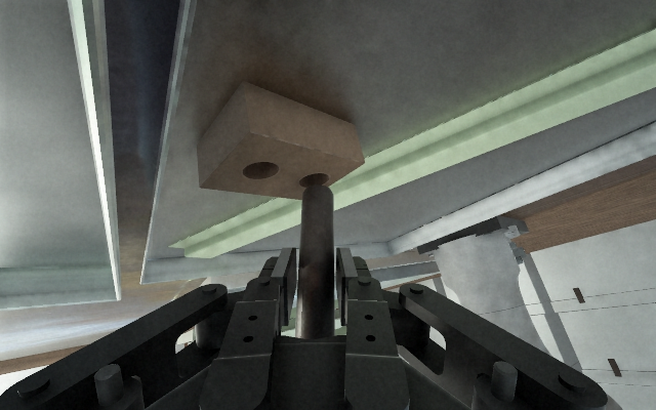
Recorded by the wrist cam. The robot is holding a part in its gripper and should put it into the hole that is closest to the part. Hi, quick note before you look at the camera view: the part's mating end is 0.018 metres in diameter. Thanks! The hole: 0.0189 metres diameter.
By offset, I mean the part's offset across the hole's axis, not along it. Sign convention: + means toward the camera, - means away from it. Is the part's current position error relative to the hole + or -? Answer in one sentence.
The error is +.

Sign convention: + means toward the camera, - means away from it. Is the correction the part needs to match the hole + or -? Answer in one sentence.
The correction is -.

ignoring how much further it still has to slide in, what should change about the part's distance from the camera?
make it farther

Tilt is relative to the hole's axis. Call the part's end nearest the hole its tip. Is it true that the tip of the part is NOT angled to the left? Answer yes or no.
yes

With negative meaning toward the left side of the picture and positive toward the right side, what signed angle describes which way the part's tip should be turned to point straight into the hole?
-11.9°

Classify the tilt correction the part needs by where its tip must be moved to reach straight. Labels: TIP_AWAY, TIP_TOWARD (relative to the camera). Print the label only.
TIP_TOWARD

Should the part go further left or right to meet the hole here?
left
